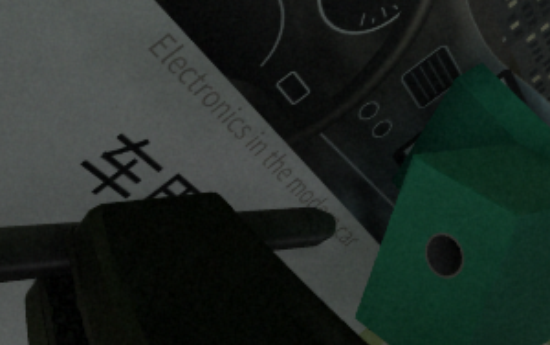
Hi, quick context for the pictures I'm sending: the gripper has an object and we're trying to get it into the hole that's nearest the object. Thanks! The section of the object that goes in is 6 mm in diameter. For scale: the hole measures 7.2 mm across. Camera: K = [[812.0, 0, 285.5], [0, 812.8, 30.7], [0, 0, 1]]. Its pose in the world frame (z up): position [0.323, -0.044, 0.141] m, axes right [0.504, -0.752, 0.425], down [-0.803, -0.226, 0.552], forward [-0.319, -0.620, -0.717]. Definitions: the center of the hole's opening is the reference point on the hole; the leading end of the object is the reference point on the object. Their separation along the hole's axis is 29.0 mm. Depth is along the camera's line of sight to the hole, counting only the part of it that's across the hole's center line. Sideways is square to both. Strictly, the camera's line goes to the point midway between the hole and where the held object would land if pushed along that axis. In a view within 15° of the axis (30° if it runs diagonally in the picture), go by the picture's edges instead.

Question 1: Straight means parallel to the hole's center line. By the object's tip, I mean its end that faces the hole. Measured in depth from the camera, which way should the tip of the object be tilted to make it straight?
Away from the camera
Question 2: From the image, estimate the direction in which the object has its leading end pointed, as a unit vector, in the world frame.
[0.04, -0.99, -0.15]
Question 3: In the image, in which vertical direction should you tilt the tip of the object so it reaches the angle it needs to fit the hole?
Up
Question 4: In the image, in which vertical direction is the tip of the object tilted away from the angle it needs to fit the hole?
Down
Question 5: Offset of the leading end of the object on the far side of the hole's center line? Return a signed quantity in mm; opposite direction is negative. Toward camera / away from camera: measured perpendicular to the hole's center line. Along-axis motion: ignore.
1.2
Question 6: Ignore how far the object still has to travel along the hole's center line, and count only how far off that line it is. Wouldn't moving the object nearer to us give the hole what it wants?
Yes
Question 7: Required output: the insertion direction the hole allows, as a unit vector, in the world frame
[0.05, -0.97, -0.22]
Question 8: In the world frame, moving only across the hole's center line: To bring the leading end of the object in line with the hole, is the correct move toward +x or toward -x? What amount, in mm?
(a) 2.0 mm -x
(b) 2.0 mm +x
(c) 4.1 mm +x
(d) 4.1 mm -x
d
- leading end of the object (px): (326, 225)
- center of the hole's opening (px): (444, 255)
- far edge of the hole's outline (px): (427, 258)
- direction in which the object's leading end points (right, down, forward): [0.70, 0.11, 0.71]
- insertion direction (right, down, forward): [0.66, 0.05, 0.75]
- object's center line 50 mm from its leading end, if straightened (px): (48, 279)
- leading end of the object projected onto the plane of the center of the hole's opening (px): (424, 205)
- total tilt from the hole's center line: 4°
